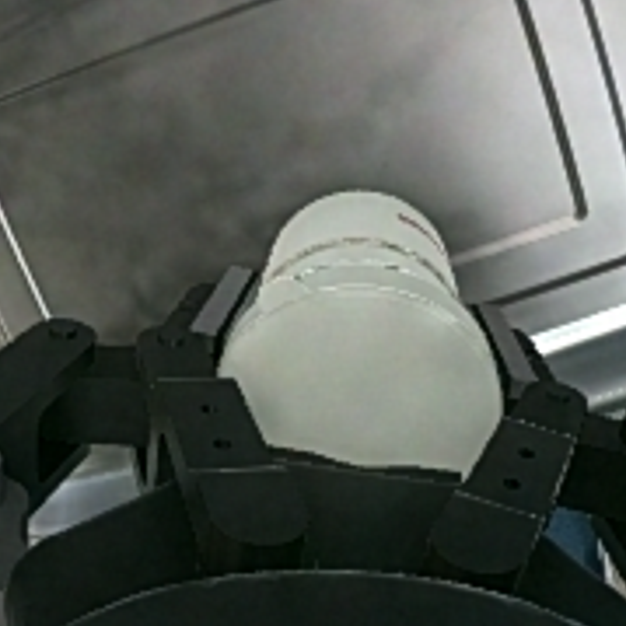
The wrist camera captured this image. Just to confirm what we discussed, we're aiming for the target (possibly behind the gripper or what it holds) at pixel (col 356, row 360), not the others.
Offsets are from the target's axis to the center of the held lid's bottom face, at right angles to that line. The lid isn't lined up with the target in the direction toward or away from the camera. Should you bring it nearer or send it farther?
Farther

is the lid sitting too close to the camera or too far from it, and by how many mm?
too close to the camera, 2 mm
